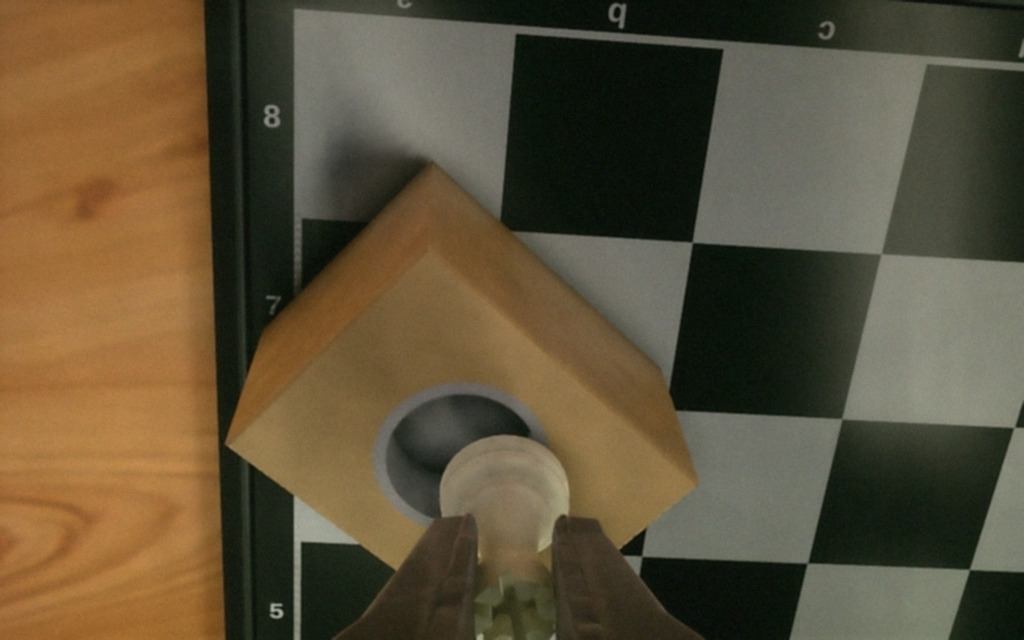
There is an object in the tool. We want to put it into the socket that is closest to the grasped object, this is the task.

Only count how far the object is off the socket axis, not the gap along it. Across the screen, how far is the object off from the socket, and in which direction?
5.8 mm to the right
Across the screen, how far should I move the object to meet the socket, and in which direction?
5.8 mm to the left
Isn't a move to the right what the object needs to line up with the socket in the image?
No
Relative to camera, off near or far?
Far
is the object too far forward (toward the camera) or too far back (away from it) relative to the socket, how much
too far back, 3.4 mm
